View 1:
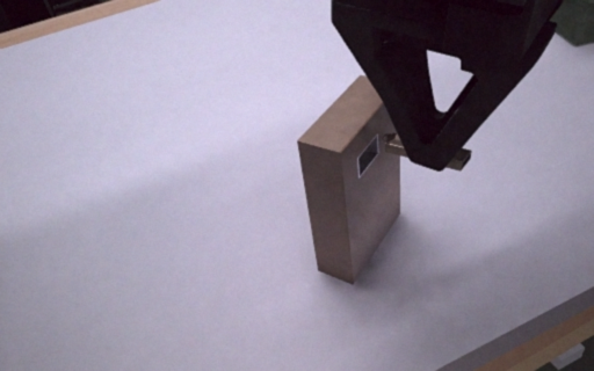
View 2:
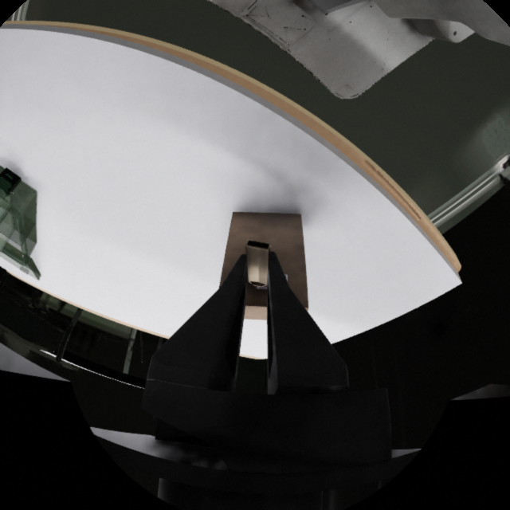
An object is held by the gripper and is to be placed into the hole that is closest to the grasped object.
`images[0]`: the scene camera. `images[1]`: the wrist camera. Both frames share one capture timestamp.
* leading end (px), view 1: [382, 140]
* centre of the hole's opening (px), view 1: [368, 155]
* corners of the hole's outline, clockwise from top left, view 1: [377, 135], [377, 153], [359, 176], [358, 158]
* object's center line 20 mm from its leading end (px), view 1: [425, 150]
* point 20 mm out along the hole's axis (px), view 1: [411, 167]
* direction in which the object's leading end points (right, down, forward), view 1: [-0.83, -0.27, 0.49]
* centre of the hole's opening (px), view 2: [272, 281]
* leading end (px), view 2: [258, 283]
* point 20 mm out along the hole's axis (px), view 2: [273, 263]
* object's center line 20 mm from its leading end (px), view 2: [258, 265]
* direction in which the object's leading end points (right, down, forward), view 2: [0.02, 0.60, 0.80]
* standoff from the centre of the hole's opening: 3.0 mm
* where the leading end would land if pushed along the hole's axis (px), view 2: [258, 286]
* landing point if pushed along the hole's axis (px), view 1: [376, 138]
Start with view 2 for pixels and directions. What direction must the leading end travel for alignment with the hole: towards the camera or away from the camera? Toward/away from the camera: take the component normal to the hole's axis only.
away
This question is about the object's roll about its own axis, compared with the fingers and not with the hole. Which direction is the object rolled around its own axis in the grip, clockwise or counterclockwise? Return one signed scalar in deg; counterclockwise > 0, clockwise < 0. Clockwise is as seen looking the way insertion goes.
-10.5
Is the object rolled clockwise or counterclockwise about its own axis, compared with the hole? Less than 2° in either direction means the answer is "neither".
clockwise
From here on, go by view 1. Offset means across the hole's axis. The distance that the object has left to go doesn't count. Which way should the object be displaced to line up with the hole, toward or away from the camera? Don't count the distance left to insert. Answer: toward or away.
toward
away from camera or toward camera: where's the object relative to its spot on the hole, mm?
away from camera, 3.9 mm
